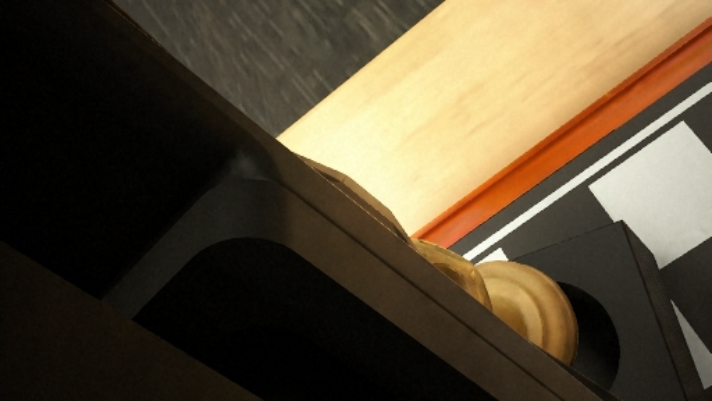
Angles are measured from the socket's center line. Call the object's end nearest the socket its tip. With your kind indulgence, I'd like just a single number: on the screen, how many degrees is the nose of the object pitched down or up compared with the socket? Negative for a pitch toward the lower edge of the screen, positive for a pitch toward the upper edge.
+4°
